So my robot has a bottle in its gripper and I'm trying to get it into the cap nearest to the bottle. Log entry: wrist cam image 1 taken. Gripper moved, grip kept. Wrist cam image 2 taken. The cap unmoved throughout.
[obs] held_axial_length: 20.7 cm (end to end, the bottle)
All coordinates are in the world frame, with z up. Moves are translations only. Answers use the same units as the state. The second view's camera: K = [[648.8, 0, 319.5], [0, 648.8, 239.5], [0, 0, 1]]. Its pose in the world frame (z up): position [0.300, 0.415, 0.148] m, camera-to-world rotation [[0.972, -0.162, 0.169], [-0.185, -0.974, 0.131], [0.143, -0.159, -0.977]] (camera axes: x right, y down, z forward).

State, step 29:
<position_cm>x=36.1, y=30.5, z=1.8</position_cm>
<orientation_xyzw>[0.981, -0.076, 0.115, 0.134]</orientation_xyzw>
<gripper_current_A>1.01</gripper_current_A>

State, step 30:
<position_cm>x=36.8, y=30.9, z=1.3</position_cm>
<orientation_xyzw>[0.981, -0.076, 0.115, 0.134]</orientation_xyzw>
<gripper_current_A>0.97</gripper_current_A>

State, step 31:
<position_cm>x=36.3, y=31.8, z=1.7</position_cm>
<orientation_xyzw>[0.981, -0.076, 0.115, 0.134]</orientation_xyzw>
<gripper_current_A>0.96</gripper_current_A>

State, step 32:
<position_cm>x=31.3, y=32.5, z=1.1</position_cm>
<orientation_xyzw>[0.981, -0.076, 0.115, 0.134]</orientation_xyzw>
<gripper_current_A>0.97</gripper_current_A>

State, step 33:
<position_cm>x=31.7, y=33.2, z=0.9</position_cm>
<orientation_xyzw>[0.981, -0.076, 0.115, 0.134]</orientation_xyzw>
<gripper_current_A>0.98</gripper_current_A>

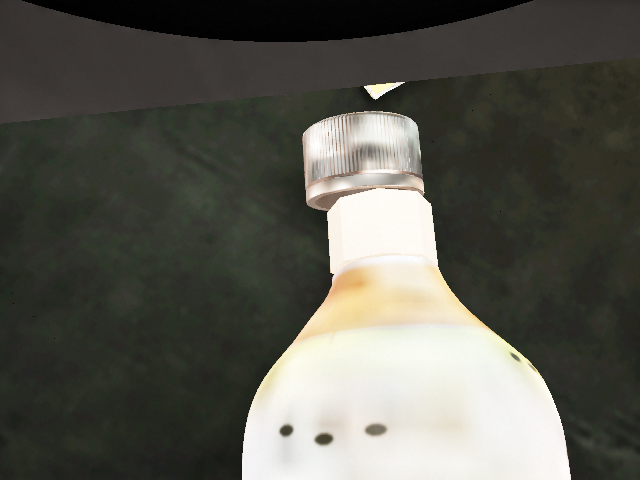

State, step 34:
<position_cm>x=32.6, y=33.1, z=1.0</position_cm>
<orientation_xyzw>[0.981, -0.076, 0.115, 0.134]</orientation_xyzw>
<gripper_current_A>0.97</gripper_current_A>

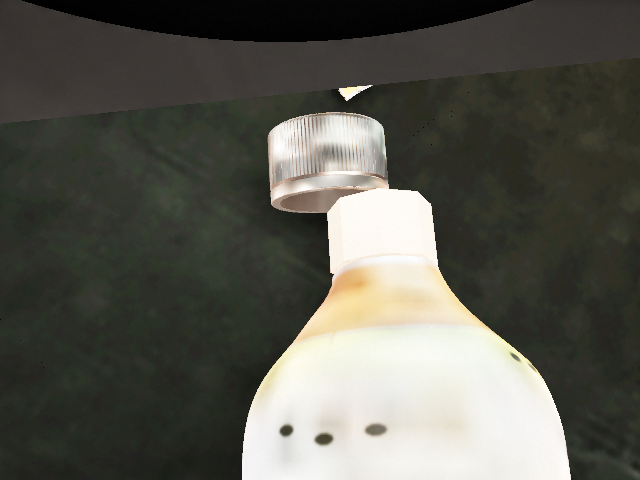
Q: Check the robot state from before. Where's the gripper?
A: x=32.6, y=33.1, z=1.0

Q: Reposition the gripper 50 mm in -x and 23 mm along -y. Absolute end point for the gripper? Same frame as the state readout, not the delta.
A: x=27.6, y=30.8, z=1.0

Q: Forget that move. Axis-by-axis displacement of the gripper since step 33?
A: x=0.9, y=-0.1, z=0.1
